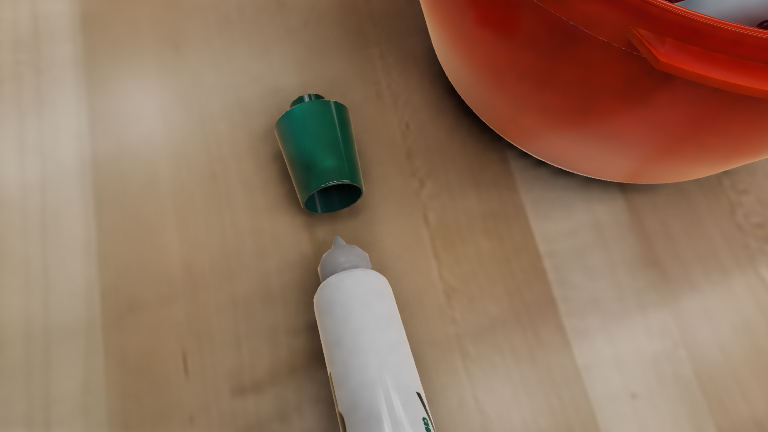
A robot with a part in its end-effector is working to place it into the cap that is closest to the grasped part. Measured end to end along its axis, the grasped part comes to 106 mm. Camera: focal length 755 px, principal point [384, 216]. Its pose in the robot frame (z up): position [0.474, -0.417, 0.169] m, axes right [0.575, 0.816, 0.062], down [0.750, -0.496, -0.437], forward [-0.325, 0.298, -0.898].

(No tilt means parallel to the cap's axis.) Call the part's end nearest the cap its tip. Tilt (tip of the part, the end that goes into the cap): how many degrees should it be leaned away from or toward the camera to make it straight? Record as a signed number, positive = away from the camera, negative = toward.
-14°

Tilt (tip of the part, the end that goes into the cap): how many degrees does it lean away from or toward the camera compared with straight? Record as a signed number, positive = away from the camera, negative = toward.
14°

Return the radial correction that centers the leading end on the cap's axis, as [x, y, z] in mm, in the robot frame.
[0.5, 1.4, 0.7]

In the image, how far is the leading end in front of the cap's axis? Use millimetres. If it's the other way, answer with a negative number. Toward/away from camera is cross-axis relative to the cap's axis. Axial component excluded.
-0.5

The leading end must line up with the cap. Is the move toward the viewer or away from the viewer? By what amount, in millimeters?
toward, 0.5 mm
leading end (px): [336, 237]
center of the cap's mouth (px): [333, 198]
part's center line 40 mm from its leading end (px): [377, 391]
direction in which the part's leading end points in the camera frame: [-0.24, -0.75, 0.61]
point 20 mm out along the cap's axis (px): [354, 275]
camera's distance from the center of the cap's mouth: 17.9 cm
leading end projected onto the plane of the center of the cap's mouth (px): [327, 201]
